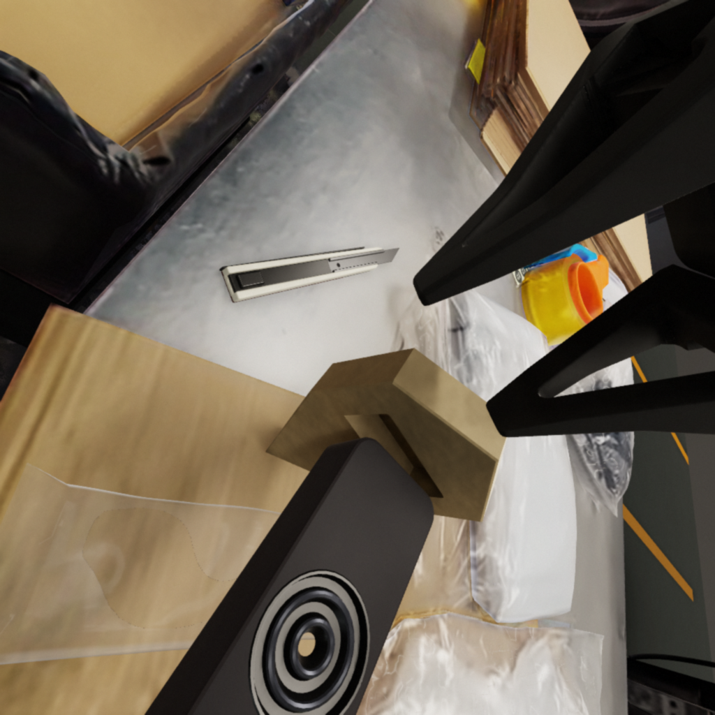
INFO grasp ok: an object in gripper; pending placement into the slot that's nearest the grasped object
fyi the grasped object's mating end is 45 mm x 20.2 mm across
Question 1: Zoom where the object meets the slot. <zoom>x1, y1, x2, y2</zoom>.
<zoom>90, 285, 520, 715</zoom>
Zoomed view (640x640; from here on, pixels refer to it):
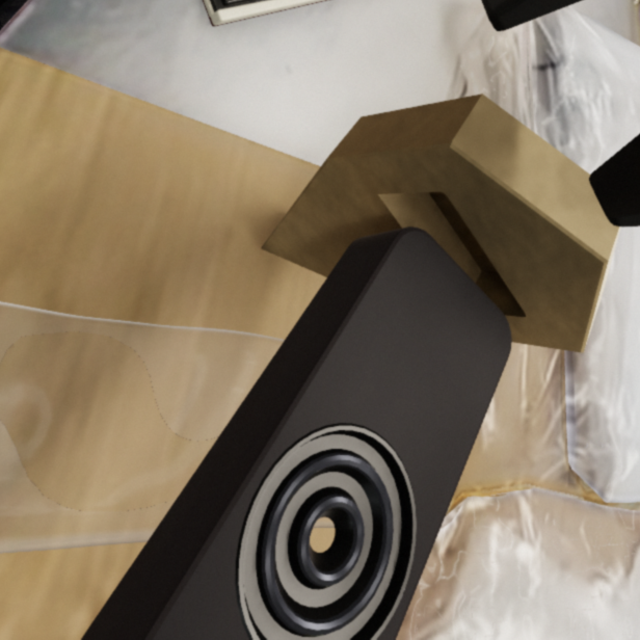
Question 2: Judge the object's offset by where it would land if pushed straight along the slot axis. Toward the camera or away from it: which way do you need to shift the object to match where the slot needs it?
Toward
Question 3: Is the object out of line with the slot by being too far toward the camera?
No
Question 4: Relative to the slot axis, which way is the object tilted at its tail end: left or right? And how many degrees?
1° right
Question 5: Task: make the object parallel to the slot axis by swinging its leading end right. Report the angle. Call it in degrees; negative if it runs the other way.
+1
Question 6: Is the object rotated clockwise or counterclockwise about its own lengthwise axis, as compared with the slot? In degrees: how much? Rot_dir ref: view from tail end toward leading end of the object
12° counterclockwise
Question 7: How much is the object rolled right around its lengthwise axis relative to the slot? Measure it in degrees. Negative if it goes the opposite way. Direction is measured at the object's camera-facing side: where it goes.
-12
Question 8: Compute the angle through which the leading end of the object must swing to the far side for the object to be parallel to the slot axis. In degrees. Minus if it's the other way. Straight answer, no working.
-1
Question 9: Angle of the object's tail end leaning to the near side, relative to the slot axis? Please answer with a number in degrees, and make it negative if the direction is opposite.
+1
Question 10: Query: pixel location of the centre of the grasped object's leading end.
(442, 275)
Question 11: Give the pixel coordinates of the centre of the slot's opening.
(453, 256)
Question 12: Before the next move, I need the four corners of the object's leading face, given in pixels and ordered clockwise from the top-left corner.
(373, 232), (420, 219), (513, 319), (460, 322)
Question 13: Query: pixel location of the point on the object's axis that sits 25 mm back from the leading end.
(398, 359)
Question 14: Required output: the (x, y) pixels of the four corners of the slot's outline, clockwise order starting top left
(377, 194), (443, 190), (528, 318), (461, 310)
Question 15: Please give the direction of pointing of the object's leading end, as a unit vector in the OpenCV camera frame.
[0.46, -0.62, 0.64]
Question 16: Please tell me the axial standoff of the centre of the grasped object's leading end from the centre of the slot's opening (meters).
0.005
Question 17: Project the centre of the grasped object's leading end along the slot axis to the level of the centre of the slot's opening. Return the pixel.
(450, 260)
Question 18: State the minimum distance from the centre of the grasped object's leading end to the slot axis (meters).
0.002
